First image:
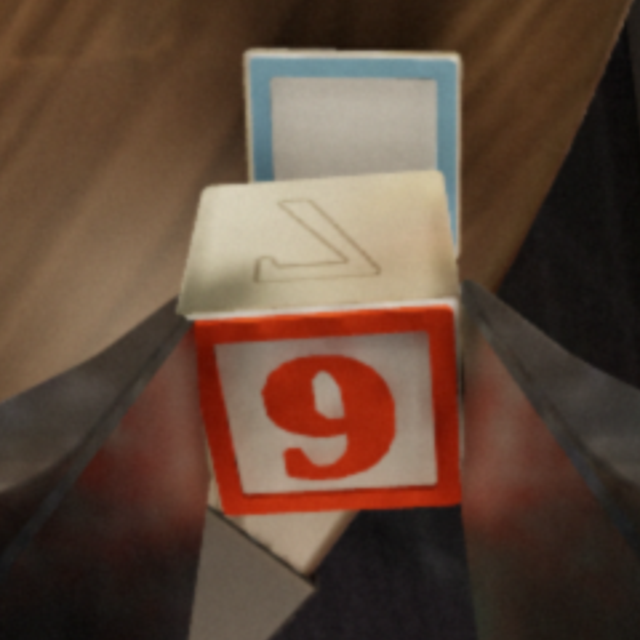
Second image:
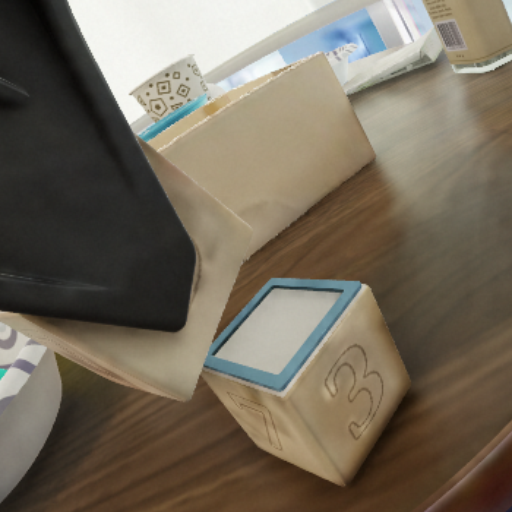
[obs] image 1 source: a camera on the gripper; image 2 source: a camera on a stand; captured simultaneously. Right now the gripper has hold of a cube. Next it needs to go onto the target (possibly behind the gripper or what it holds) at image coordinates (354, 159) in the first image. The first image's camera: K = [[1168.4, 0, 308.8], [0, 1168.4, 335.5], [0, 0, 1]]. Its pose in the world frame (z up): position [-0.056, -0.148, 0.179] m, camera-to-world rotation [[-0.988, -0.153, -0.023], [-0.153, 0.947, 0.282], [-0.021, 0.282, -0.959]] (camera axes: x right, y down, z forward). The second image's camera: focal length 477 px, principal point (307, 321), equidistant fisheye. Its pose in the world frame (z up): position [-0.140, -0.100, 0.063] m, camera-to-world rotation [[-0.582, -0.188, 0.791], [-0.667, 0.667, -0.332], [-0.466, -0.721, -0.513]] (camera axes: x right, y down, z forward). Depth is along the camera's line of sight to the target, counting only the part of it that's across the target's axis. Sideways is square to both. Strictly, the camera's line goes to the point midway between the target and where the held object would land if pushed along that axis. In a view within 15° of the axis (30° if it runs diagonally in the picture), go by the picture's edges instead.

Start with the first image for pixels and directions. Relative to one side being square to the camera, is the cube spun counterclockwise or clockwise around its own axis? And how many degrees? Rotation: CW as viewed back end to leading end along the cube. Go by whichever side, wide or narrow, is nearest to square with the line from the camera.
counterclockwise, 6°
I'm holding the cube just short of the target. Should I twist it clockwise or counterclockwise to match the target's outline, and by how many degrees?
Clockwise, 5 degrees.
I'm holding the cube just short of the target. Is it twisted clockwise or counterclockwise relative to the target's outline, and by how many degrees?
Counterclockwise, 5 degrees.
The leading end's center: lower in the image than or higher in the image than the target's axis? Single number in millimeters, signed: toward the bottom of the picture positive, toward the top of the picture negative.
+13.1
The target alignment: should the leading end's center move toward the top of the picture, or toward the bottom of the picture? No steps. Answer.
up
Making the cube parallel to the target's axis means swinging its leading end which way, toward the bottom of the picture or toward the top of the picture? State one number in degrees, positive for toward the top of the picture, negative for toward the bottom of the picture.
-21
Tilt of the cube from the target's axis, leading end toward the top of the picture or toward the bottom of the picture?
up
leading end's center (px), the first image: (332, 275)
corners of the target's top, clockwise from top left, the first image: (249, 56), (462, 55), (455, 257), (252, 256)
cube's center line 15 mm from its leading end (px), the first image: (331, 347)
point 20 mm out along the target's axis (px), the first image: (357, 181)
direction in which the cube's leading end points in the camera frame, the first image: [0.03, -0.61, 0.79]
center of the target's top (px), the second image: (274, 323)
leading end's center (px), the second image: (178, 313)
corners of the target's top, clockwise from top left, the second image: (271, 277), (366, 279), (279, 389), (192, 363)
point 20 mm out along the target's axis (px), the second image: (218, 243)
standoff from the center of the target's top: 14.7 mm
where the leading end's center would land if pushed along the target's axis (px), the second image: (224, 369)
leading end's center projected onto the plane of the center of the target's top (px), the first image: (332, 251)
